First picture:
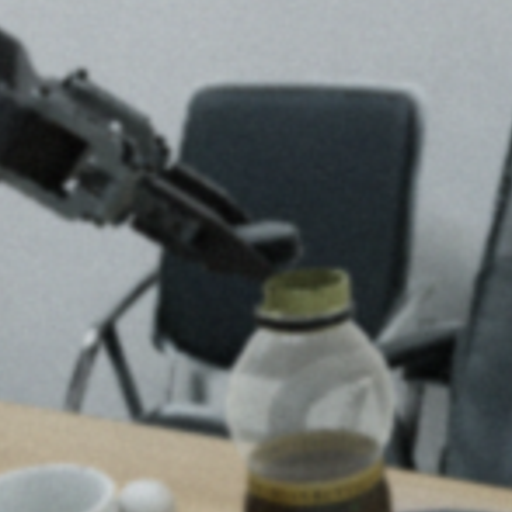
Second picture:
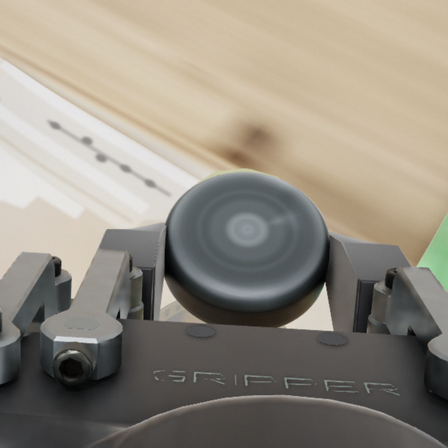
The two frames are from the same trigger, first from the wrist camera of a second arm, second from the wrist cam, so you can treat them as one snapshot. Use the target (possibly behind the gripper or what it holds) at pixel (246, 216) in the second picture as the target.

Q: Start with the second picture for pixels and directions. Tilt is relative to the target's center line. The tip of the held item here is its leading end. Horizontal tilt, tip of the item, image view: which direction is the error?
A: Right
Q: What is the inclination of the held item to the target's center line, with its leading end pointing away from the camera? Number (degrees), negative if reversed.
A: +2.8
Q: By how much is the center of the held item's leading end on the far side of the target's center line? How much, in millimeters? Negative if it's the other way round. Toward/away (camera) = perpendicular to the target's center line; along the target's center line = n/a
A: -22
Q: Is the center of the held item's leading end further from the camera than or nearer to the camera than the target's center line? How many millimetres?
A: nearer, 22 mm
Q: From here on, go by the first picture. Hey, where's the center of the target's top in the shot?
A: (306, 280)
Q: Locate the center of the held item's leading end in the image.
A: (252, 262)
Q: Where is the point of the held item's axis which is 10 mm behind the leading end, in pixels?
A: (250, 238)
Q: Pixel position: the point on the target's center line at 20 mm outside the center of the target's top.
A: (303, 234)
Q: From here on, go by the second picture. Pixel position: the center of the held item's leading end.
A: (243, 261)
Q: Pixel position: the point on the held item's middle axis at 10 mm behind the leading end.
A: (246, 237)
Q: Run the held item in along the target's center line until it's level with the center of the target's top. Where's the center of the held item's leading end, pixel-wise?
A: (239, 281)
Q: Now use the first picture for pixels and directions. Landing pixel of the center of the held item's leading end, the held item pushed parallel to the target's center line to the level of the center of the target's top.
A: (253, 282)
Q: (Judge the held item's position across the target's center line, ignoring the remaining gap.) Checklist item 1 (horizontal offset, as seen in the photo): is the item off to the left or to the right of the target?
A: Left
